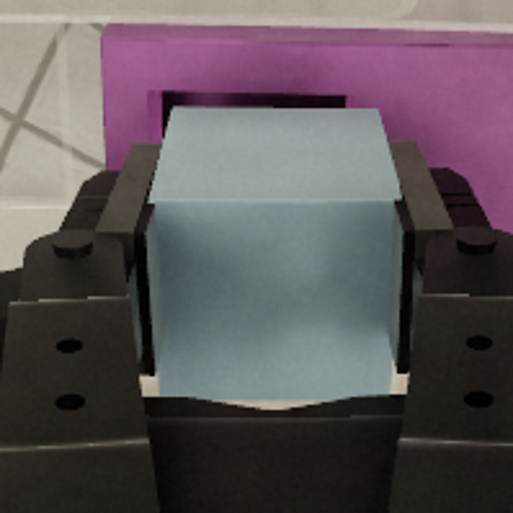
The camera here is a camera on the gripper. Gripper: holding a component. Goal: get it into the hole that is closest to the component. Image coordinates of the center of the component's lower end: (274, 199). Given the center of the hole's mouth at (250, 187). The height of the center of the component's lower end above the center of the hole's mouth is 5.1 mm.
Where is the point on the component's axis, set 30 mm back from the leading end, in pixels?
(275, 290)
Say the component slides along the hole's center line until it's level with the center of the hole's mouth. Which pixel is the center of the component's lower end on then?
(274, 186)
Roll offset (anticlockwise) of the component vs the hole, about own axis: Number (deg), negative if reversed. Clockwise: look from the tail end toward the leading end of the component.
1
